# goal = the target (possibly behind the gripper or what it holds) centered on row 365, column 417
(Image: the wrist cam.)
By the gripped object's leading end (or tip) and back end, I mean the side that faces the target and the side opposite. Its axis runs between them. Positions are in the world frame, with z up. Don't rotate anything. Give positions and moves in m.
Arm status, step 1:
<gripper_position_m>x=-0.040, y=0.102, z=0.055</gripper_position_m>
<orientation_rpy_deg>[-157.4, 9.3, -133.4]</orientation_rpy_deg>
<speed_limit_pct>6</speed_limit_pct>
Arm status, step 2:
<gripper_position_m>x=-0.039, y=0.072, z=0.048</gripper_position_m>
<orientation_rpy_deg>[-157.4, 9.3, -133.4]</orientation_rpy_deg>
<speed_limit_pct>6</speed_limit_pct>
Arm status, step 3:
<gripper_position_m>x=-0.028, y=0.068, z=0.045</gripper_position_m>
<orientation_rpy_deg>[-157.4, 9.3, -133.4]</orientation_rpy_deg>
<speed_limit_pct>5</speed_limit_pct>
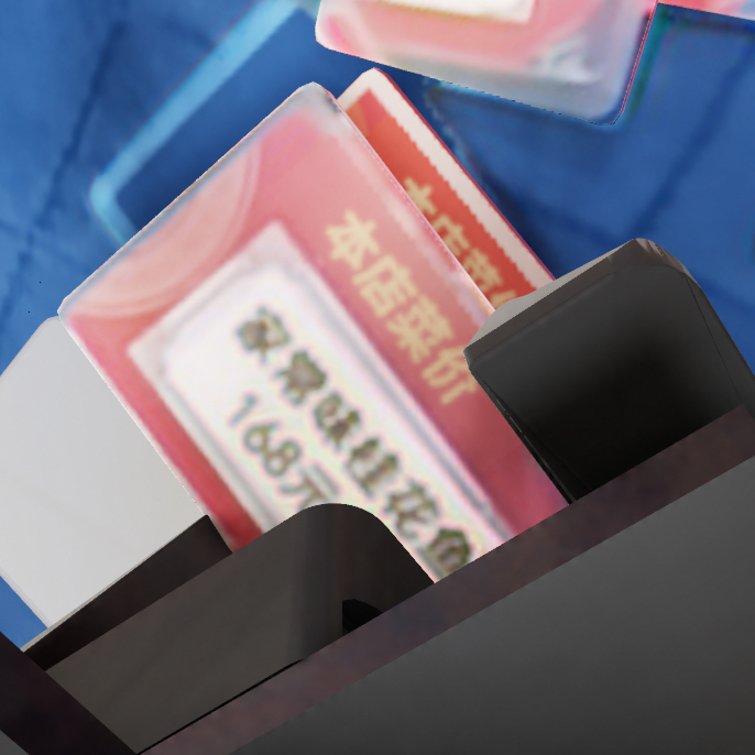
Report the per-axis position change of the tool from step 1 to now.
x=0.012, y=-0.034, z=-0.010

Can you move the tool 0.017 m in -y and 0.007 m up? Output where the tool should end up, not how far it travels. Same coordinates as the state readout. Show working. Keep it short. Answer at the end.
Now at x=-0.028, y=0.068, z=0.045
Move by x=0.000, y=-0.017, z=0.007
x: -0.028 + 0.000 = -0.028
y: 0.068 - 0.017 = 0.051
z: 0.045 + 0.007 = 0.052
=> x=-0.028, y=0.051, z=0.052

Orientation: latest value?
[-157.4, 9.3, -133.4]
